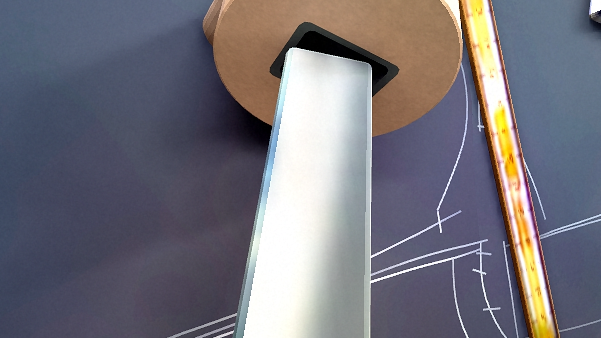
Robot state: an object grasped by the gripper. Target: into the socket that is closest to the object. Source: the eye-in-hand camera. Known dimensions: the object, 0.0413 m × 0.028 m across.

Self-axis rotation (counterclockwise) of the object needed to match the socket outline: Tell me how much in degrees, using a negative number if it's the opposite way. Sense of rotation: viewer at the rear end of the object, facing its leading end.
-19
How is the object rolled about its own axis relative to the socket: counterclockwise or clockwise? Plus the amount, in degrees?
Counterclockwise, 19°
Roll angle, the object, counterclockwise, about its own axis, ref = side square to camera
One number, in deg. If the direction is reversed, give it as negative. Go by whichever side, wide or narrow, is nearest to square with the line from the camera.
-8
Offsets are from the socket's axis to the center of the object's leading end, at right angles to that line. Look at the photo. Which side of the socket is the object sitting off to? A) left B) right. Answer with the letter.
A
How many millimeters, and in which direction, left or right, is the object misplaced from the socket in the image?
4 mm, left
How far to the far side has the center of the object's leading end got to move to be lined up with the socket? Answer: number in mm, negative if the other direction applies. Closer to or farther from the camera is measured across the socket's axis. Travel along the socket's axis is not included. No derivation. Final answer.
2
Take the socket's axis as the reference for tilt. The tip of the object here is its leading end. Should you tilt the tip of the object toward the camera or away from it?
toward
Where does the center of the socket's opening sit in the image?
(332, 70)
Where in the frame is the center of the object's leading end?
(324, 75)
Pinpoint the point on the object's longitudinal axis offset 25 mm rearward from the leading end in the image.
(320, 110)
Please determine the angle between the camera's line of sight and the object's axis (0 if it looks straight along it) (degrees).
39°
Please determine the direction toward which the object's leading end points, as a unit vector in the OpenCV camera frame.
[0.12, -0.81, 0.57]
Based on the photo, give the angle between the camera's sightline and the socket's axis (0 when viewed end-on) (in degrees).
46°
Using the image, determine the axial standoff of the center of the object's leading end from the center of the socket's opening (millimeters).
5 mm
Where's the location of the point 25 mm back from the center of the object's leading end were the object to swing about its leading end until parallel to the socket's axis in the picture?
(320, 115)
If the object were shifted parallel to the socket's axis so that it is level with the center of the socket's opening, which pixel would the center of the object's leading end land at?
(325, 67)
